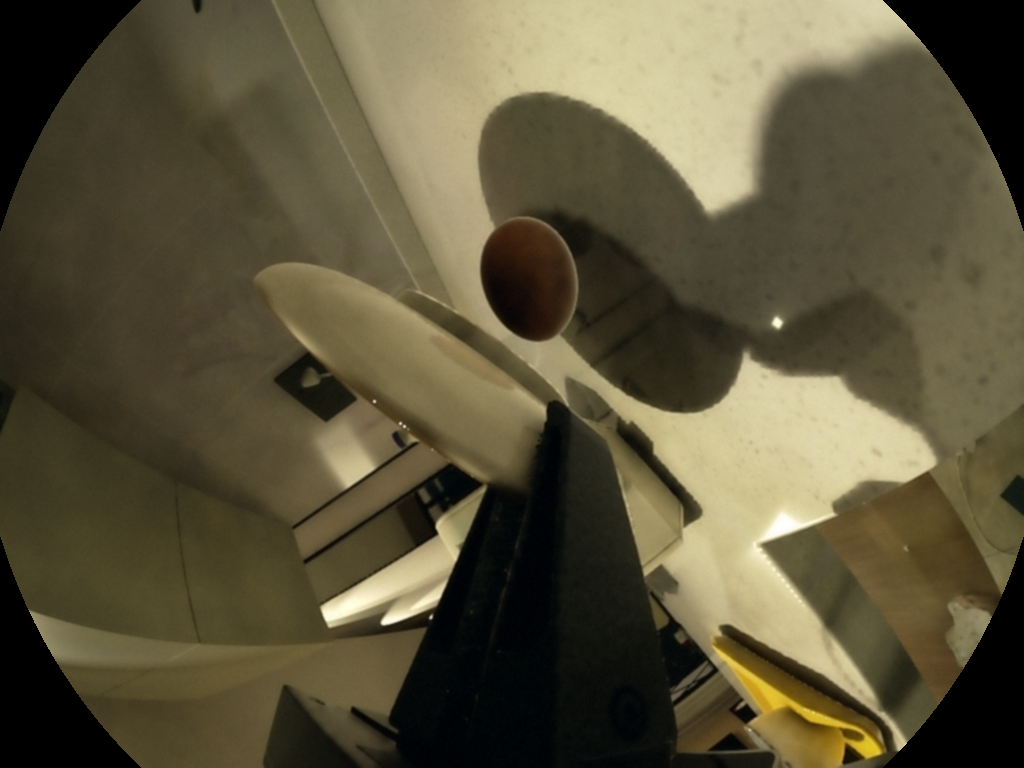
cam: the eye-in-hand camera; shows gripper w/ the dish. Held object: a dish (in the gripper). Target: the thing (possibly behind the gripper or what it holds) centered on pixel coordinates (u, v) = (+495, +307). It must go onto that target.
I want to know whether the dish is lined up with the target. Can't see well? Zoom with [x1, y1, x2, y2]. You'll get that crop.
[330, 180, 620, 470]
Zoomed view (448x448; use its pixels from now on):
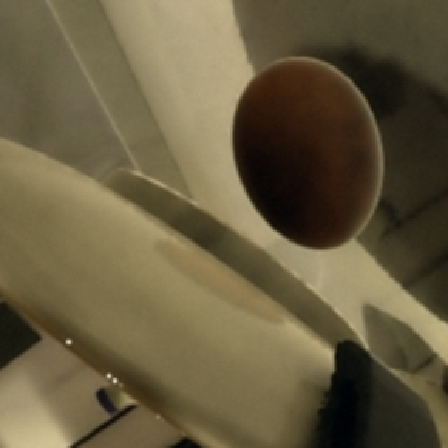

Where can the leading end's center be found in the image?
[241, 268]

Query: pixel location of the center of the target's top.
[255, 196]

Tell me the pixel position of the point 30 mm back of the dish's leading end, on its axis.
[176, 356]

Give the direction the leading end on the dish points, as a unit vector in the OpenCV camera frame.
[0.58, -0.81, 0.12]

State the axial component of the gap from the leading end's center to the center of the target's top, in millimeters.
14.8 mm

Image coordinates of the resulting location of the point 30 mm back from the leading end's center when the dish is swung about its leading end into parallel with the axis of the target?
[150, 329]

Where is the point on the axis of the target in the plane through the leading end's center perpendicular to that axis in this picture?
[211, 224]

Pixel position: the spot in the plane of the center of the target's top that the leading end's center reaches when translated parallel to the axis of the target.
[284, 239]

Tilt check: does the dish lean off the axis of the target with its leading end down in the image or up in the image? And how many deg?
Up, 20°

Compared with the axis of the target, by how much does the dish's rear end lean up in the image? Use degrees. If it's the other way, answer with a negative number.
-20

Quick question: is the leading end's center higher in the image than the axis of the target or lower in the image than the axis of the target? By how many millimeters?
Lower, 14.8 mm

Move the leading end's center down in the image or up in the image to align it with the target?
Up

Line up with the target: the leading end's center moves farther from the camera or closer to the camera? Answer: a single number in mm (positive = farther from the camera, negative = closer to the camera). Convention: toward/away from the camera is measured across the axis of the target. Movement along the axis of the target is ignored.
1.7

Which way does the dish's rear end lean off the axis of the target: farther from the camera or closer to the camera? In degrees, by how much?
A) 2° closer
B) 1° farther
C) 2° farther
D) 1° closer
A

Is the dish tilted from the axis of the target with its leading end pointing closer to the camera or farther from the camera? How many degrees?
Farther, 2°
